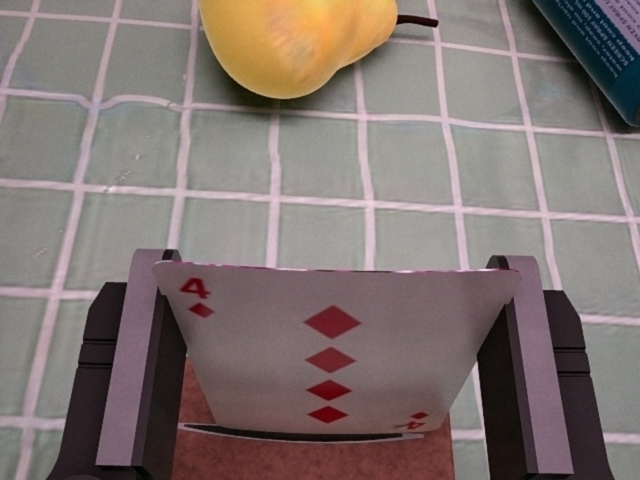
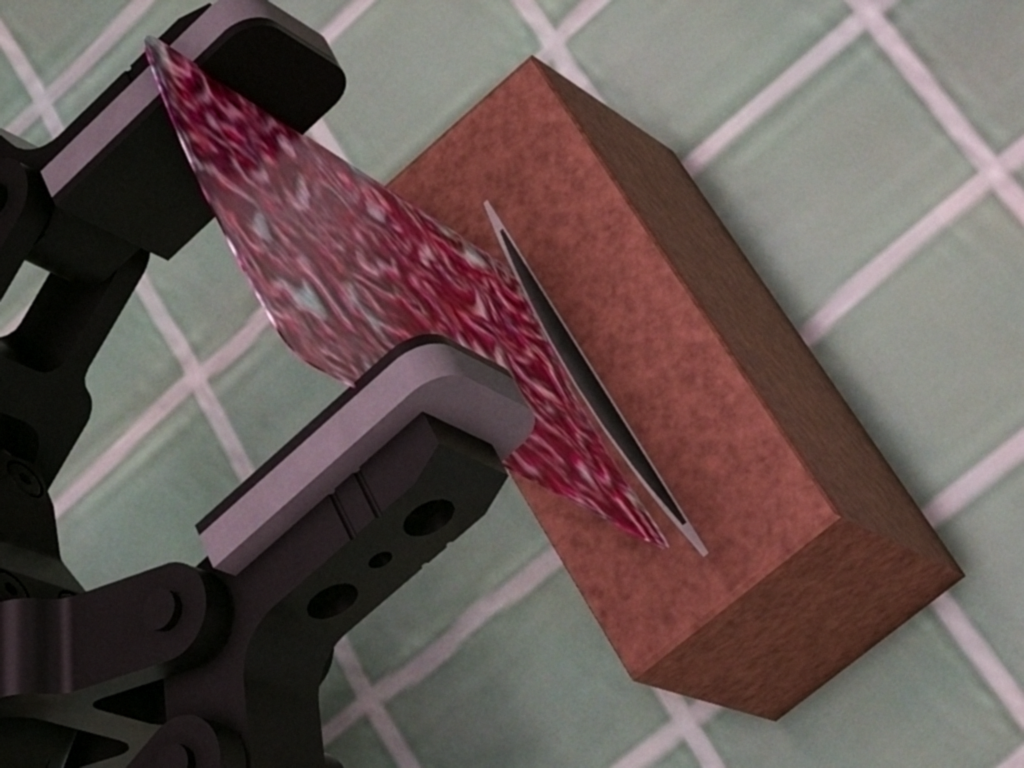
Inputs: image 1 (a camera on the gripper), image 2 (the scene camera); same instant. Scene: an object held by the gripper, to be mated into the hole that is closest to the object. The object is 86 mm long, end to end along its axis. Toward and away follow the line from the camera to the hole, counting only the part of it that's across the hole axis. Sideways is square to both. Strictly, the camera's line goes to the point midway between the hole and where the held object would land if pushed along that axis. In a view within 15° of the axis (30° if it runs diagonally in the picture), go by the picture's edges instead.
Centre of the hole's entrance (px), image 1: x=294, y=435
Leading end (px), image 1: x=328, y=431
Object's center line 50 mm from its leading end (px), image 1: x=332, y=358
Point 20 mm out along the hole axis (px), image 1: x=301, y=413
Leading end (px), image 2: x=587, y=409
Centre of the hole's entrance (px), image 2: x=583, y=376
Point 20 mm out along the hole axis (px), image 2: x=515, y=343
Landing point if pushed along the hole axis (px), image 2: x=608, y=419
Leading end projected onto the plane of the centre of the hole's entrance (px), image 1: x=325, y=437

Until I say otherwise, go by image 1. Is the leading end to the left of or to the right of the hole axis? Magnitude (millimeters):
Right, 7.8 mm

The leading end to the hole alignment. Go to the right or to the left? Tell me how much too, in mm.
Left, 7.8 mm

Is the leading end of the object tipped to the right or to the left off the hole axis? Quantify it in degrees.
Right, 6 degrees

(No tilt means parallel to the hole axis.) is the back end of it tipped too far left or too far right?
left
